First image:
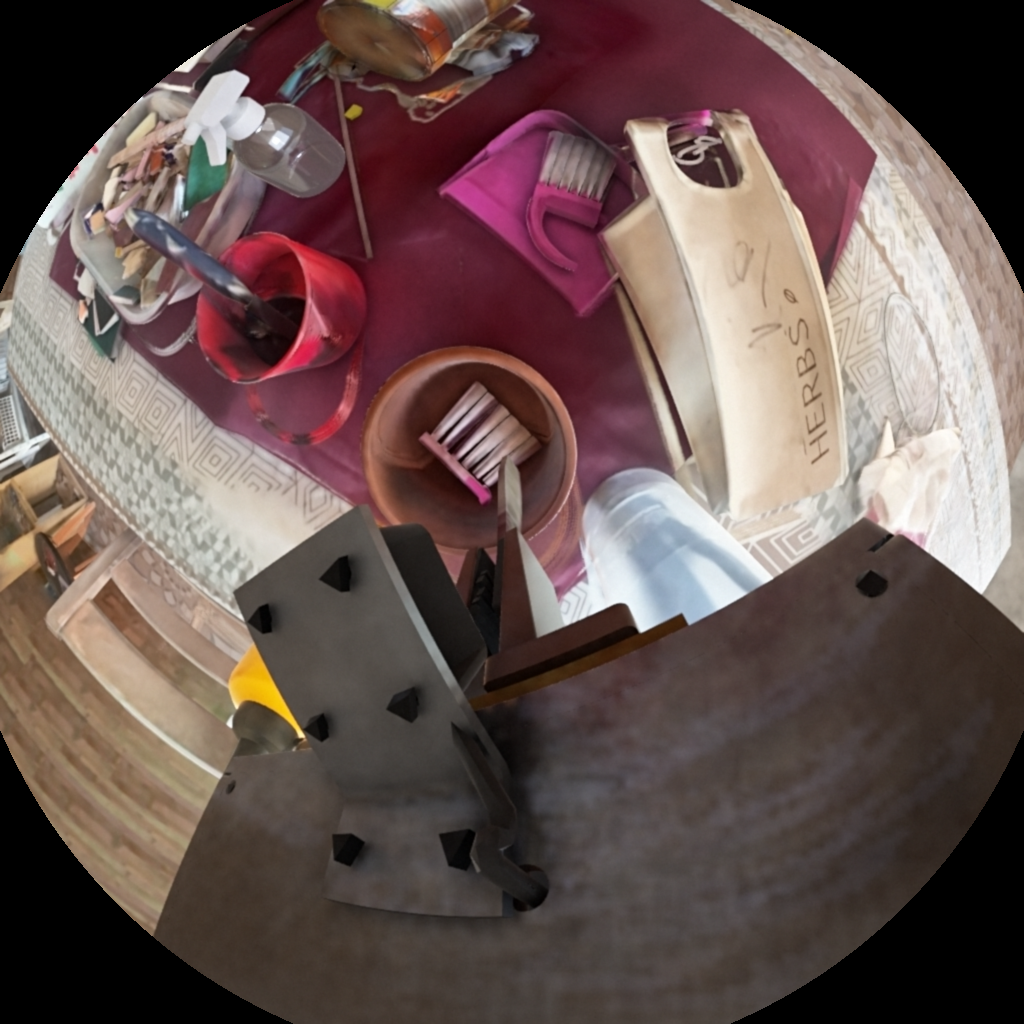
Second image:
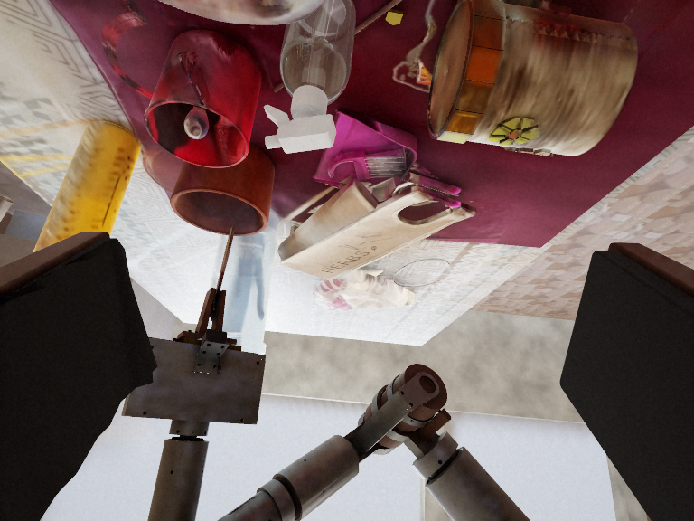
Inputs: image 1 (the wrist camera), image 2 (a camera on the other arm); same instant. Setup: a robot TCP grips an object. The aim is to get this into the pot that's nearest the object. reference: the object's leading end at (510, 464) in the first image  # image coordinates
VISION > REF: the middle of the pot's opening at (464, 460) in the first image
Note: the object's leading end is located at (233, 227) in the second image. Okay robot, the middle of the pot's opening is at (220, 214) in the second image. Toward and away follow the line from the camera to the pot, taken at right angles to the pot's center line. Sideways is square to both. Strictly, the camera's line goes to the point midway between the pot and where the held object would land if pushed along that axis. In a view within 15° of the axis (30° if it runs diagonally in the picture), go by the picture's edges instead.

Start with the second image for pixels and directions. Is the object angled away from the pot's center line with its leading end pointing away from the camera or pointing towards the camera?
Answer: towards
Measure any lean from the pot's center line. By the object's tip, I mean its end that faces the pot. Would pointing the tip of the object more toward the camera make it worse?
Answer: Yes
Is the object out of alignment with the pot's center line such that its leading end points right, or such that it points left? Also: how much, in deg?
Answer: 1 degree right
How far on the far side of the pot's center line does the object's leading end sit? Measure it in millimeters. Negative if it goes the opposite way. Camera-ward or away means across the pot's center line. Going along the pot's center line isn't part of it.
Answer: 17.8
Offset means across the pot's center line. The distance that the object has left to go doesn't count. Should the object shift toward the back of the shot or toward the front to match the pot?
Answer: Toward the front
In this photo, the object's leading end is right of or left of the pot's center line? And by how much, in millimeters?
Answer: 19.6 mm right
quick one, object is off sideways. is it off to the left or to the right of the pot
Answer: to the right
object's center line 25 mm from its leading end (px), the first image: (510, 483)
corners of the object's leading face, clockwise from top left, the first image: (501, 457), (507, 453), (519, 472), (513, 475)
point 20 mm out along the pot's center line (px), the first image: (458, 471)
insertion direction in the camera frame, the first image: [0.02, -0.41, 0.91]
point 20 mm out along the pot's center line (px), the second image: (217, 228)
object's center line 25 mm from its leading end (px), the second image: (229, 244)
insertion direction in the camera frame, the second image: [0.08, -0.92, 0.39]
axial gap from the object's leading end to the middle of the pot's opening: 5.6 mm
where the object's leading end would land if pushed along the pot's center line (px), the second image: (233, 224)
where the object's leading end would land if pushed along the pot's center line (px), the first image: (511, 461)
